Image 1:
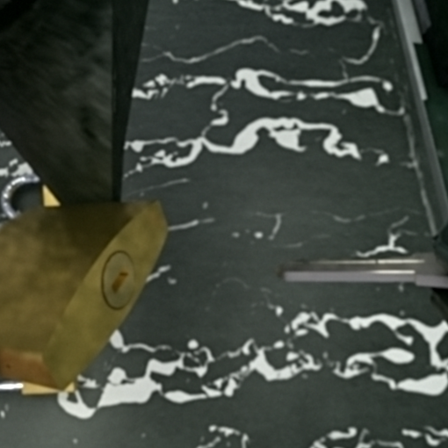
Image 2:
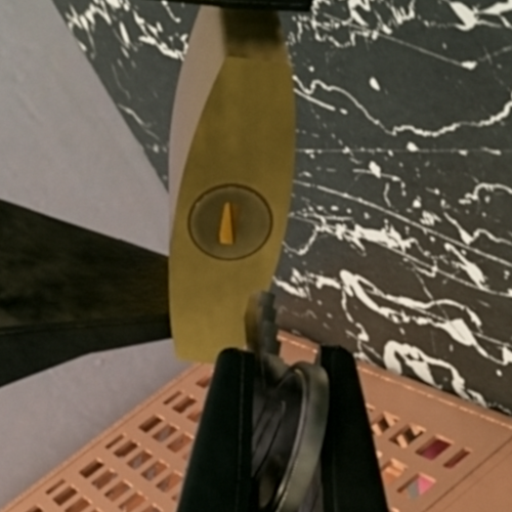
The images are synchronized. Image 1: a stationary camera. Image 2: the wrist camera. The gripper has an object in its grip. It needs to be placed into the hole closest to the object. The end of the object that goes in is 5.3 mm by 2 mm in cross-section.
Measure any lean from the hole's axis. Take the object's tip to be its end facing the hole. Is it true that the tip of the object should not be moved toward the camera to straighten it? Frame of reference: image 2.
No
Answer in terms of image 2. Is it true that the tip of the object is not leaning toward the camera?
Yes
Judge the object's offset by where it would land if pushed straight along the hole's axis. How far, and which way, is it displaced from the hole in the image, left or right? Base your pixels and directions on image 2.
2 mm right
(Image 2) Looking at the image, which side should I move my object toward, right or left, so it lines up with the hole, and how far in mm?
Left, 2 mm
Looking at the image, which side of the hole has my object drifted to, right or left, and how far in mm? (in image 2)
Right, 2 mm
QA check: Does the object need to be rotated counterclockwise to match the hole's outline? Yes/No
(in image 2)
Yes
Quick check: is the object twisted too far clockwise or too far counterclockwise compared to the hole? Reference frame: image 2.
clockwise
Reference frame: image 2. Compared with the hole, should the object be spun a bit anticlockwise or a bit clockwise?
anticlockwise
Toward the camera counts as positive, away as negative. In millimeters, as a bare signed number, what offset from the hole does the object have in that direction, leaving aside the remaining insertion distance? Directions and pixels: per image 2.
5
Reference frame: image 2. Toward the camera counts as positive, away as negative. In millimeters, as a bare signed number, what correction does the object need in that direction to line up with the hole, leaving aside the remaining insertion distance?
-5
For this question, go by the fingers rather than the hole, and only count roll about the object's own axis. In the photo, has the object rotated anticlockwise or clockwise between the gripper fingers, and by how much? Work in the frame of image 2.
It has rotated 12° clockwise between the fingers.
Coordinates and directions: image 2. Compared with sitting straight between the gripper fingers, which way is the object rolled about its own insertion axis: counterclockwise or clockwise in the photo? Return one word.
clockwise
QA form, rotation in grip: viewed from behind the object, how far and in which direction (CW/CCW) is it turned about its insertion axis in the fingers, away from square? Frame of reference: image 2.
12° CW
